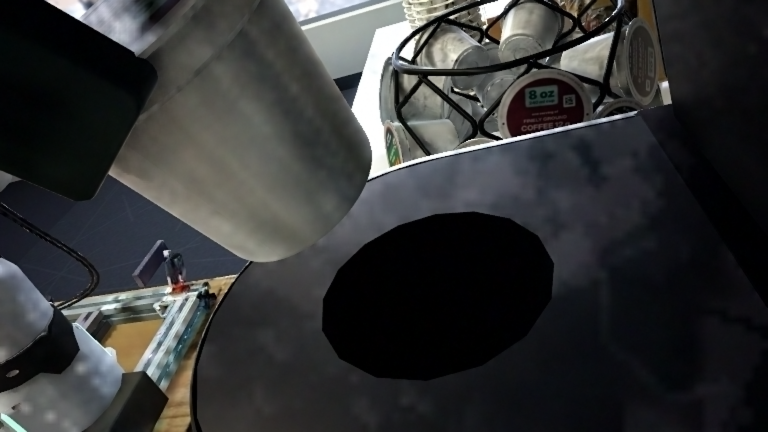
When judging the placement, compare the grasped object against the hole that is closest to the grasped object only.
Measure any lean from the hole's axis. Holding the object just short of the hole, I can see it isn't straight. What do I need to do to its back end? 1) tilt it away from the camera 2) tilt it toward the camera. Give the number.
1
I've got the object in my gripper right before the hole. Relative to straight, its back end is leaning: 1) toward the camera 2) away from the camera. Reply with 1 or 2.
1
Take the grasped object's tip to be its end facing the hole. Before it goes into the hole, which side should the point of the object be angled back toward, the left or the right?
It should be angled back toward the left.
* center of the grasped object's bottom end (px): (301, 193)
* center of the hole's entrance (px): (431, 283)
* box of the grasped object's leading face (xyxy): [235, 130, 375, 265]
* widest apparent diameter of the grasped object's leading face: 170 px
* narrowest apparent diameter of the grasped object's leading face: 95 px
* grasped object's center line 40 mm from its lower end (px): (151, 37)
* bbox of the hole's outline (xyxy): [322, 213, 552, 380]
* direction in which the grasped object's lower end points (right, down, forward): [0.49, 0.58, 0.65]
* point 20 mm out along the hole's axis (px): (409, 216)
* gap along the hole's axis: 33.5 mm
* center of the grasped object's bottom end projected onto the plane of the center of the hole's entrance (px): (353, 307)
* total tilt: 18 degrees
